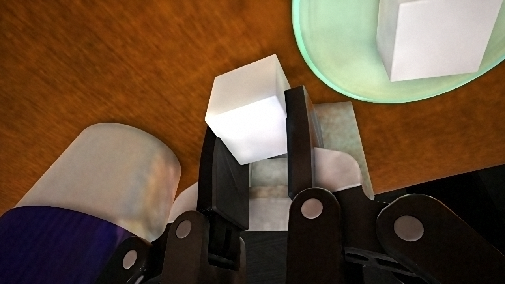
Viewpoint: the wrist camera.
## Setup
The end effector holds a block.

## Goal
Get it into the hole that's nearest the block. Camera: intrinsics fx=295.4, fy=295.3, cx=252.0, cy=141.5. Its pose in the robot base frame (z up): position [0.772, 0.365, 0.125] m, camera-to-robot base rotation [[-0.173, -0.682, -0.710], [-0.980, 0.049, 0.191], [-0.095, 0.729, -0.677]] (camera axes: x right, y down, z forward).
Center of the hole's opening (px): (275, 160)
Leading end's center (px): (269, 134)
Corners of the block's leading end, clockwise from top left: (243, 122), (298, 104), (302, 149), (238, 166)
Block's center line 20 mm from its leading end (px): (247, 94)
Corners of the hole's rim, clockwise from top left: (248, 140), (304, 136), (307, 184), (242, 186)
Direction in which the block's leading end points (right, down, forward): [0.42, 0.65, 0.64]
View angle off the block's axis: 50 deg
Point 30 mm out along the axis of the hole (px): (265, 105)
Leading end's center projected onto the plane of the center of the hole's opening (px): (274, 160)
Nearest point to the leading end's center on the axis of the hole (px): (270, 133)
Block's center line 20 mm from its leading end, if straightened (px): (261, 92)
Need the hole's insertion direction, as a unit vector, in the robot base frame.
[-1.00, 0.00, 0.00]
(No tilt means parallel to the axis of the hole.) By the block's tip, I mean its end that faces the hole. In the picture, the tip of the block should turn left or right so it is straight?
left
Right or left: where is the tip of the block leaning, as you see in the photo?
right
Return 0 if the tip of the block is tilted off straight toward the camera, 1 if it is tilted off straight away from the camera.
0
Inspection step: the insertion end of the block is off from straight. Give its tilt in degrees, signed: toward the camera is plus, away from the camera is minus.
3°
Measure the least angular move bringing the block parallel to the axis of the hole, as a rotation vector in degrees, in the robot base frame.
[0, 0, -15]
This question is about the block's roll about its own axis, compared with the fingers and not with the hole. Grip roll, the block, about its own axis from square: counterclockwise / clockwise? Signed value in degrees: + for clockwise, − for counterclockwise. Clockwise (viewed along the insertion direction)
-2
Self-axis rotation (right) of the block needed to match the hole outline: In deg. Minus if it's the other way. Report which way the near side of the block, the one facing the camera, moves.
-2
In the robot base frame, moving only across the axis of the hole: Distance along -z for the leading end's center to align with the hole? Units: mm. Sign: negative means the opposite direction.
+0.2
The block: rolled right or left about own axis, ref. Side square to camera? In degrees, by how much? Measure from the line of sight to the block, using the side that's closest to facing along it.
Left, 21 deg
